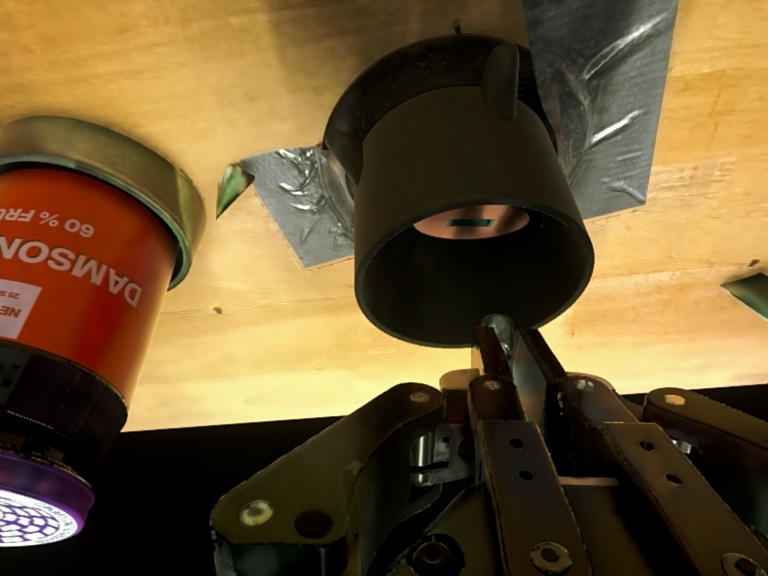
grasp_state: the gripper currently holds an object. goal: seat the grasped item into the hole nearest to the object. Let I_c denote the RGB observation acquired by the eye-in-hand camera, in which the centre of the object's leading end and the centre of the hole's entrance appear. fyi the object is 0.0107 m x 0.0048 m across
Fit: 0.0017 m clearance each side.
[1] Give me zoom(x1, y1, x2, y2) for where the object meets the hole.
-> zoom(420, 170, 600, 350)
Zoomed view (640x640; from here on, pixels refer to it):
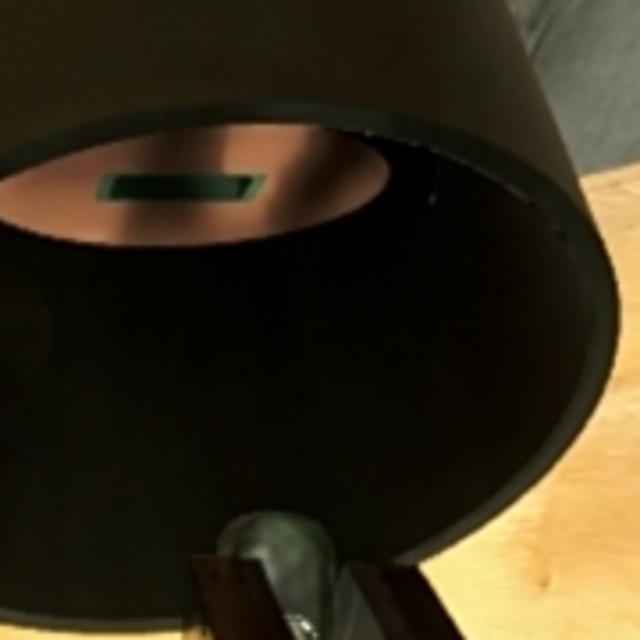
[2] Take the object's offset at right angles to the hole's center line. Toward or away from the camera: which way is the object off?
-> Toward the camera
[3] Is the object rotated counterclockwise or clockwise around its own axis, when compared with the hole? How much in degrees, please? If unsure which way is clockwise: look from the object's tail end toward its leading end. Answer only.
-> clockwise, 21.5°
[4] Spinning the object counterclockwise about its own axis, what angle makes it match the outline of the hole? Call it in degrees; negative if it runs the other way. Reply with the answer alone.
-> +21.5
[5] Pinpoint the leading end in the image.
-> [274, 515]
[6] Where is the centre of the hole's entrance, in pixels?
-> [179, 188]
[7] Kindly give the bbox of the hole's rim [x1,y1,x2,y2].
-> [106, 175, 256, 200]
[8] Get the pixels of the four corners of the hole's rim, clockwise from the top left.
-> [115, 175], [256, 175], [240, 200], [106, 200]
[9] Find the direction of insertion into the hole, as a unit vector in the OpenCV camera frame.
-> [0.01, -0.98, 0.19]
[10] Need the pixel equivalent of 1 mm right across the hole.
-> 10.0
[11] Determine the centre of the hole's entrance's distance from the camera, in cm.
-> 18.8 cm
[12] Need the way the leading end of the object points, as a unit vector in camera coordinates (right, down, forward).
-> [0.02, -0.98, 0.20]
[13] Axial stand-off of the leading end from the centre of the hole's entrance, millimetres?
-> 34 mm
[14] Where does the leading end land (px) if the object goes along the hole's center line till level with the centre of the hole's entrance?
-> [262, 173]
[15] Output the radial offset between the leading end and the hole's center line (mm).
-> 9 mm
